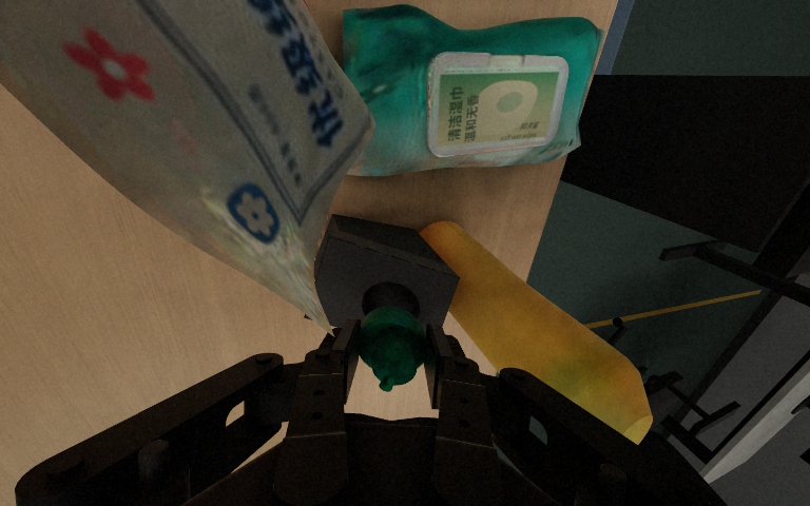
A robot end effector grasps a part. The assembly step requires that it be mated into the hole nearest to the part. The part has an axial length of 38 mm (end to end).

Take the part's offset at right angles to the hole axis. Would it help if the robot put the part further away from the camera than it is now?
No
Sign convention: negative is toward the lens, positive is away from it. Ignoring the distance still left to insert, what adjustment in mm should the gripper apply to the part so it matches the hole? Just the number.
-4
